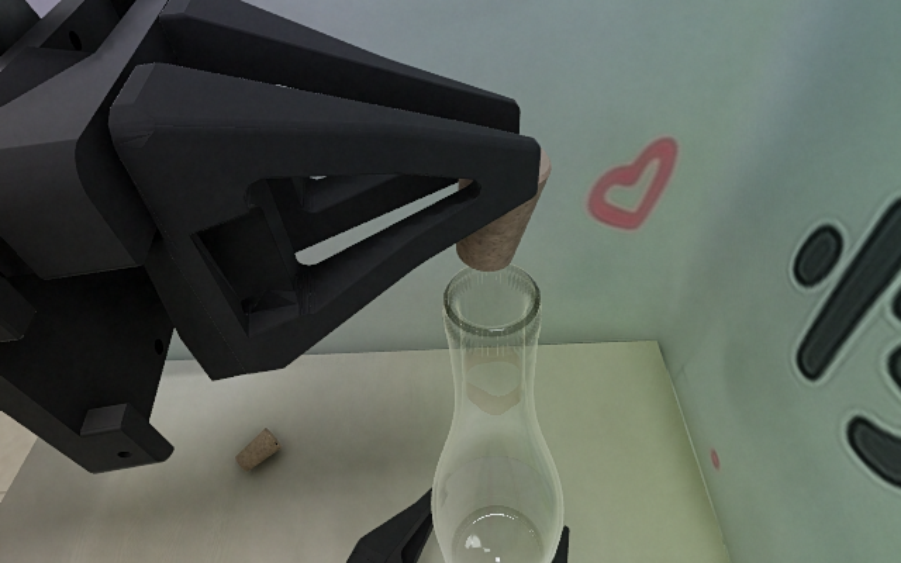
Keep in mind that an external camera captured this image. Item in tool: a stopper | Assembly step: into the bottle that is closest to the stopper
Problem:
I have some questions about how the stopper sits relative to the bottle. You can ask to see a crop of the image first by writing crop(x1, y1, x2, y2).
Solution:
crop(410, 210, 570, 370)
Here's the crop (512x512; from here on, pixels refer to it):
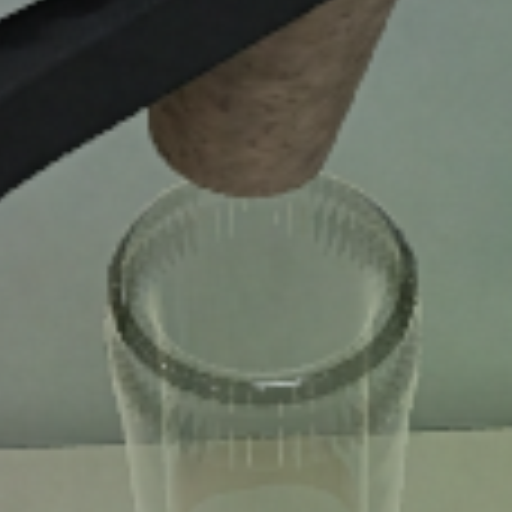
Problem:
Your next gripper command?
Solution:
Tilt the stopper's top 11° left, pivoting on its lower end. Shift the stopper 2 mm right and 12 mm to the near side. Then push it straight in.
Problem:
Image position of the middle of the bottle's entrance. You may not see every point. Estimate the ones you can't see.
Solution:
(261, 269)
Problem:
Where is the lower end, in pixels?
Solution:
(237, 137)
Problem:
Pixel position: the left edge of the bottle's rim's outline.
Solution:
(138, 274)
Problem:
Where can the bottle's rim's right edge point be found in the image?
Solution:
(386, 264)
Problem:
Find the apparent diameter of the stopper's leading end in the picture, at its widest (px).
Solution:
184
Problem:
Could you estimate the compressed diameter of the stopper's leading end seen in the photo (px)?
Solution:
127
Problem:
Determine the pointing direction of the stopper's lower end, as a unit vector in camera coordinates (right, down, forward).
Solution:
[-0.11, 0.67, 0.74]
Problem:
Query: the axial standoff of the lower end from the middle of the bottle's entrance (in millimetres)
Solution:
5
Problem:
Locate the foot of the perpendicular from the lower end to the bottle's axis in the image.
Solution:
(260, 232)
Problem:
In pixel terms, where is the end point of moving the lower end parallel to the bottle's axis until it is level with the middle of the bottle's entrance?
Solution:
(239, 174)
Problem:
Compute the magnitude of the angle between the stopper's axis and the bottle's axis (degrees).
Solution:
11
